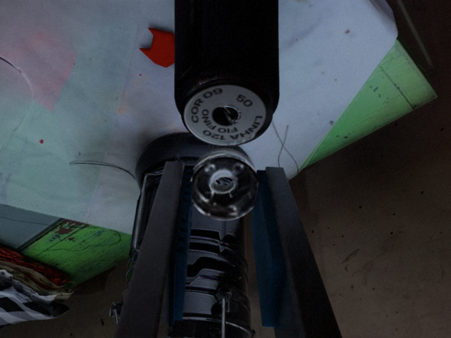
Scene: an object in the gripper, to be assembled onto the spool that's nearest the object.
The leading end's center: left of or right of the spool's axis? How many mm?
left, 0.8 mm
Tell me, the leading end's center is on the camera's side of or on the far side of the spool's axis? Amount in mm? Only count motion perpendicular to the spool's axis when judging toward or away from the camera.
far side, 7.8 mm
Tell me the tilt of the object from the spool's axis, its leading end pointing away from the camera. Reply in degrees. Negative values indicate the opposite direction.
+25
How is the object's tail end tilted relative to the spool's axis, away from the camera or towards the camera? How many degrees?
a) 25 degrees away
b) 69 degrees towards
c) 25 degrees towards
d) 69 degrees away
c
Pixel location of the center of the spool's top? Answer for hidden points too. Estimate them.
(226, 115)
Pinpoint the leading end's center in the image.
(223, 176)
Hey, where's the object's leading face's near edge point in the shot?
(223, 146)
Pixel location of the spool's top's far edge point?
(226, 146)
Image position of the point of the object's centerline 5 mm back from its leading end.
(224, 183)
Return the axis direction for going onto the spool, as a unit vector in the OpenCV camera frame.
[0.01, -0.77, 0.64]
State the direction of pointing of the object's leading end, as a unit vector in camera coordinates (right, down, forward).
[-0.03, -0.42, 0.91]
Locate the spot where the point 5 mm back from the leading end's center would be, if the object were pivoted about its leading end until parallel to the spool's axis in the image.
(223, 188)
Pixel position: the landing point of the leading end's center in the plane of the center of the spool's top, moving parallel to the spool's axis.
(224, 131)
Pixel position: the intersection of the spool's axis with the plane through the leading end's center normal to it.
(226, 161)
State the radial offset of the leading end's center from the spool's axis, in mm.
7.8 mm
